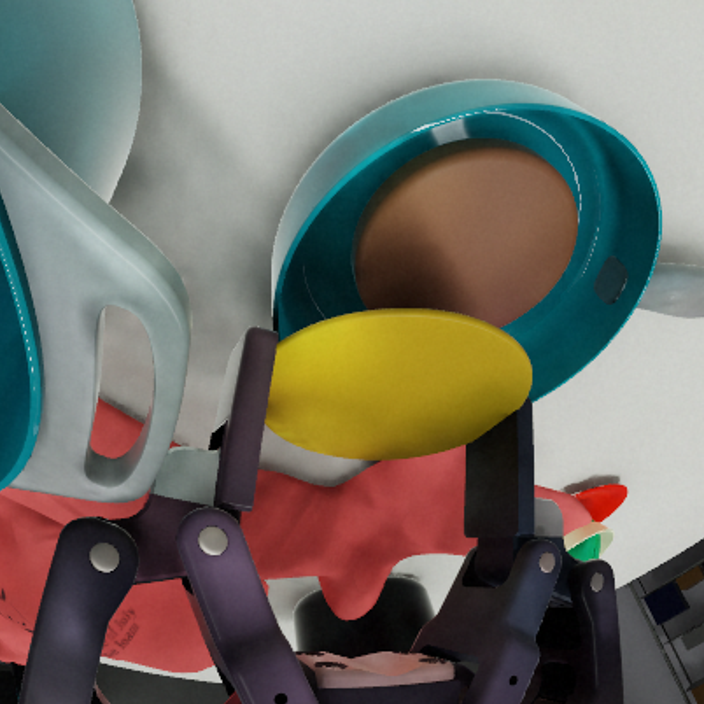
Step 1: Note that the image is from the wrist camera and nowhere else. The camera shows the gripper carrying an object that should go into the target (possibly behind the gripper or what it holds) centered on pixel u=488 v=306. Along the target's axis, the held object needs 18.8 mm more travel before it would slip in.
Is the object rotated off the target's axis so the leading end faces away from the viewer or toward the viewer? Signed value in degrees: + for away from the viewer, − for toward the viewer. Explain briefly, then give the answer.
Leading end at x=391, y=396
10 mm back along its center line: x=393, y=434
If it were straight, that would be at x=401, y=430
The difference has a component of 1.6 px away from the viewer
At about 2.48 px/mm, that's 1.6 / 2.48 = 0.6 mm
Its rear end leans asin(0.6 / 10) = 3° that way, so its leading end points toward the viewer
Answer: -3
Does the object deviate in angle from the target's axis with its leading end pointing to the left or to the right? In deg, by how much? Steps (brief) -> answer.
Leading end at x=391, y=396
10 mm back along its center line: x=393, y=434
If it were straight, that would be at x=401, y=430
The difference has a component of 9.2 px to the left
At about 4.39 px/mm, that's 9.2 / 4.39 = 2.1 mm
Its rear end leans asin(2.1 / 10) = 12° that way, so its leading end points to the right
Answer: 12 degrees right
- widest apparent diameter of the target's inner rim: 405 px
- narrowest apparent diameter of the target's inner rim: 288 px
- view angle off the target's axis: 48 degrees
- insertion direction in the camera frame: [-0.25, -0.58, 0.78]
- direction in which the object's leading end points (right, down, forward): [-0.07, -0.69, 0.72]
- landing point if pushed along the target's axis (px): x=375, y=341
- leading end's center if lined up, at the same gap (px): x=515, y=355
